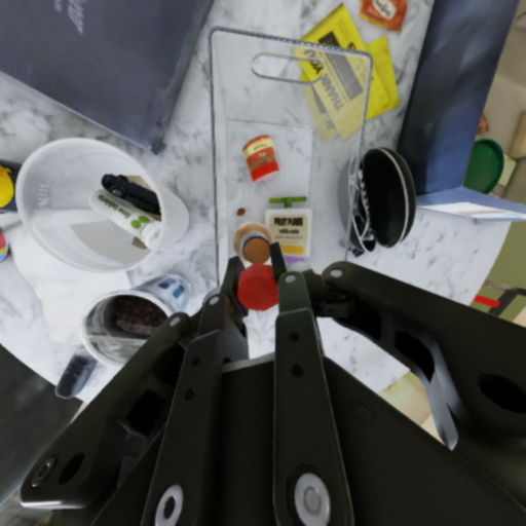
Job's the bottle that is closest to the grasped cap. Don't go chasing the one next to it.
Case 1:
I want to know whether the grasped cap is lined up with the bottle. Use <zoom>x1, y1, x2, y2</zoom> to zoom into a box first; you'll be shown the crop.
<zoom>210, 220, 320, 330</zoom>
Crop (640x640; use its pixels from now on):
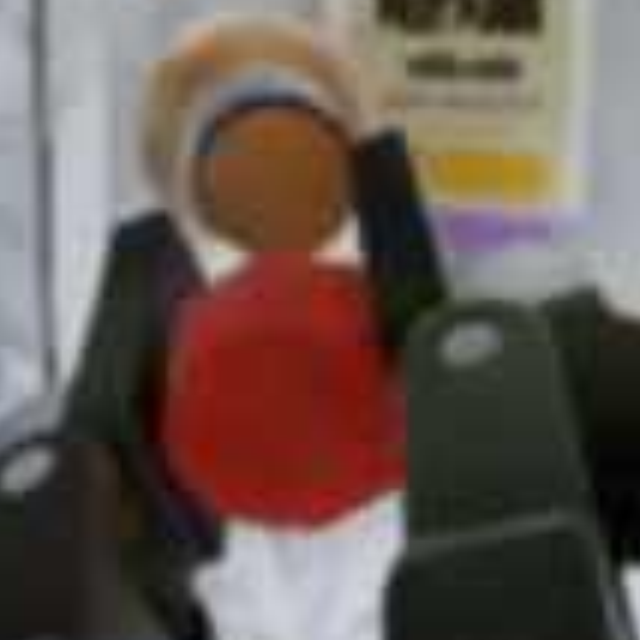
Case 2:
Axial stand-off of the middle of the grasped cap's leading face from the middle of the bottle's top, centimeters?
Hard to tell from nearly end-on: roughly 2.30 to 3.80 cm. A look from the side would settle it.
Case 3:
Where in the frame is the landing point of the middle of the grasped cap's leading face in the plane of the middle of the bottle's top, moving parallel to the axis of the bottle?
[264, 274]
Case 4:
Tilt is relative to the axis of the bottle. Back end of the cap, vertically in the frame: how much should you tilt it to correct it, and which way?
14°, up
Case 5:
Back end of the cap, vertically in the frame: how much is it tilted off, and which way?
14°, down
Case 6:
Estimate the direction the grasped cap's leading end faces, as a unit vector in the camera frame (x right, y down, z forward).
[0.01, -0.44, 0.90]
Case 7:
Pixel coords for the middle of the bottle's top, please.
[282, 189]
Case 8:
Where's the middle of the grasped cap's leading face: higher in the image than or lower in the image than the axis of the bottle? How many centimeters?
1.16 cm lower
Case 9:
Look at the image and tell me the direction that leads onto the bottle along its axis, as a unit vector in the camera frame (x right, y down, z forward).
[-0.13, -0.22, 0.97]
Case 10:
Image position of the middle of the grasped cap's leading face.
[293, 356]
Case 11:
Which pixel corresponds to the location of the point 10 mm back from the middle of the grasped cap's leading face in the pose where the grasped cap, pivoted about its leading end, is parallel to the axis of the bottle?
[305, 390]
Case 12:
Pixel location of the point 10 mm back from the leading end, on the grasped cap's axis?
[291, 413]
